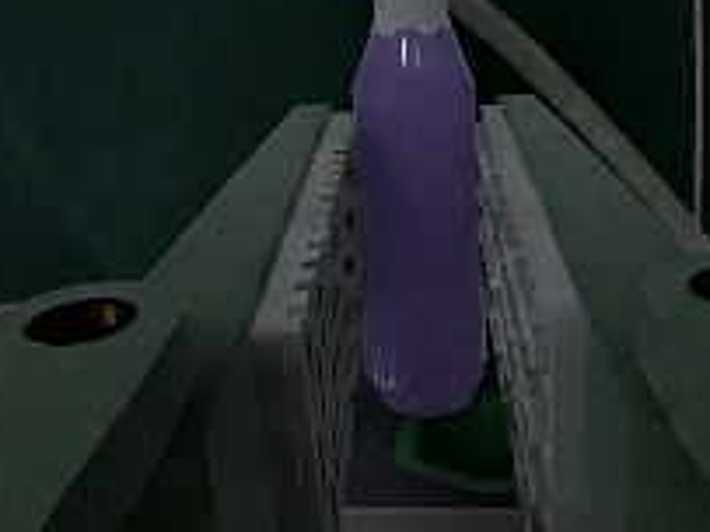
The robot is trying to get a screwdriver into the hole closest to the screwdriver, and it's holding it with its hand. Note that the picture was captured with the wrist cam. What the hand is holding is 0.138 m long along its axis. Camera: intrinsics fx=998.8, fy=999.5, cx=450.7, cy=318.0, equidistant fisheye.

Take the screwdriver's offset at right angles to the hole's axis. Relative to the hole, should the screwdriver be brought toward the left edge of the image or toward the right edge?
It should be brought toward the right edge.
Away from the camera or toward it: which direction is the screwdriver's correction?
Toward the camera.
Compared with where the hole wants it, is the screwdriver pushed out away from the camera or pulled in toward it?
Pushed out
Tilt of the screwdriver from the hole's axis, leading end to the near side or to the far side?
near side
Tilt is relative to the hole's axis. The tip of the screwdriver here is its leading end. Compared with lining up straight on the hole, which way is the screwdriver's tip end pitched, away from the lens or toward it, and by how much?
Toward the lens, 6°
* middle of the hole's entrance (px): [496, 435]
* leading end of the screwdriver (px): [429, 402]
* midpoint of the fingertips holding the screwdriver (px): [419, 197]
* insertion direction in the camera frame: [0.05, 0.92, 0.38]
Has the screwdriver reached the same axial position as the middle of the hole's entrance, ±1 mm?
yes
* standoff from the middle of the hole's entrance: 0.8 mm
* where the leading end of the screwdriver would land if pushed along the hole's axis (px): [429, 407]
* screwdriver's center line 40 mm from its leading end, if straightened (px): [409, 97]
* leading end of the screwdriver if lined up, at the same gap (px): [496, 430]
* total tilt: 6°
